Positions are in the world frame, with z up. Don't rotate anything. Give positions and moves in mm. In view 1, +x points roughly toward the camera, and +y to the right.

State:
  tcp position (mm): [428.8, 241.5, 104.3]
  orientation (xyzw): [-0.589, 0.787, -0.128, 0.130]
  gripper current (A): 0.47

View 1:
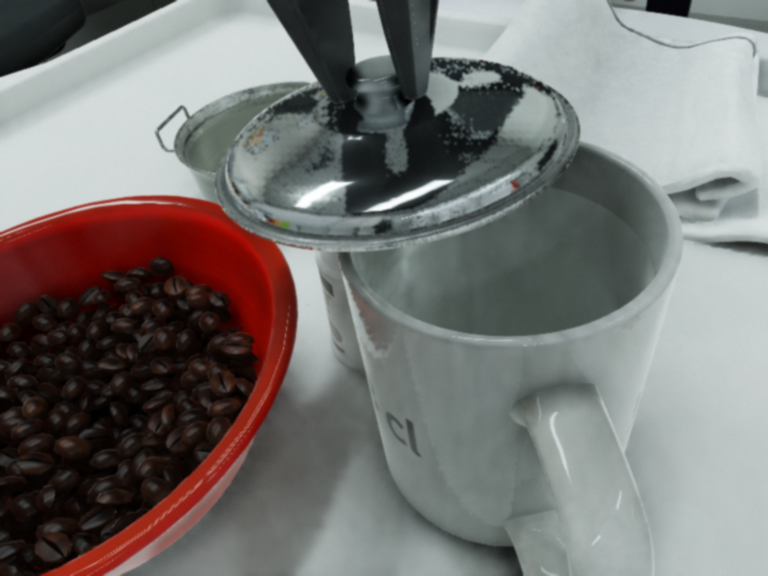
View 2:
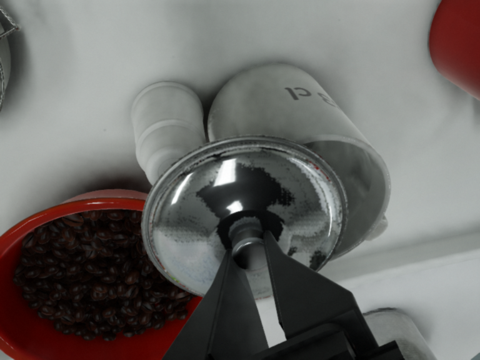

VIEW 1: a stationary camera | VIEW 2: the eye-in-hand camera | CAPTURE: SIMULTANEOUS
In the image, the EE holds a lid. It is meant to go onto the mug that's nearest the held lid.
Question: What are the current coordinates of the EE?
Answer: [428.8, 241.5, 104.3]
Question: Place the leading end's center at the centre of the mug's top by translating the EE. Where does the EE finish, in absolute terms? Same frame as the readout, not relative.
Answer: [453.6, 266.8, 96.4]
